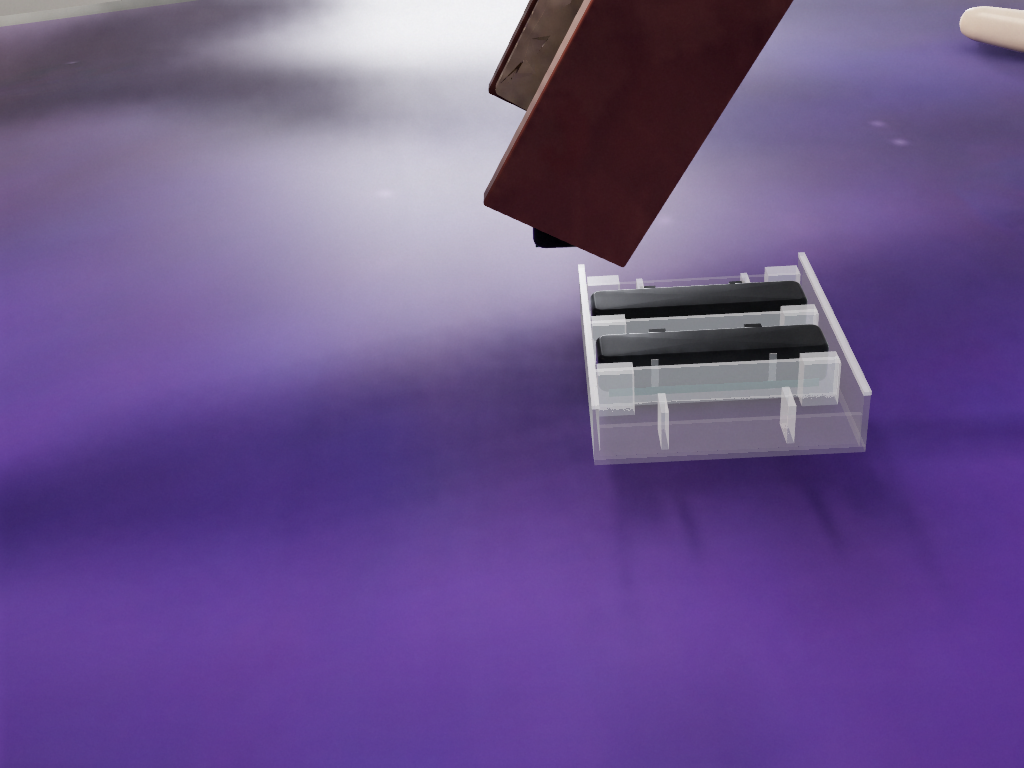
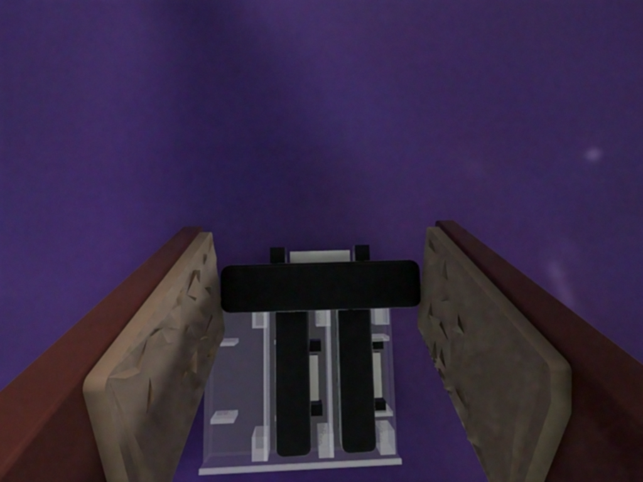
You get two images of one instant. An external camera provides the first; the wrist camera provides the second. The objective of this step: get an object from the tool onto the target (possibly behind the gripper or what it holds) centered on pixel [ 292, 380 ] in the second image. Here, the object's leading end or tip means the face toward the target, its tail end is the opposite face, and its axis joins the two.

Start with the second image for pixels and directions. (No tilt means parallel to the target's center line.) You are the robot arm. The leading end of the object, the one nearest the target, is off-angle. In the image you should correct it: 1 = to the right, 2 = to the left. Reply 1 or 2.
2

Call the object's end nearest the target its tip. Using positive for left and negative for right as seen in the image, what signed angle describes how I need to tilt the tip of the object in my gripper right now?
2.6°

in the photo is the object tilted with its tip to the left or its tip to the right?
right

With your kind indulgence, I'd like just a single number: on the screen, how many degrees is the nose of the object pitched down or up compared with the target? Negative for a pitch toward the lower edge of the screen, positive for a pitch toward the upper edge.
+1.7°

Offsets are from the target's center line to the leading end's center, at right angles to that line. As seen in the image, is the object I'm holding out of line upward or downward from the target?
upward

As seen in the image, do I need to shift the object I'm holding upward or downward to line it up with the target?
downward

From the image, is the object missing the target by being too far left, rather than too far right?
No
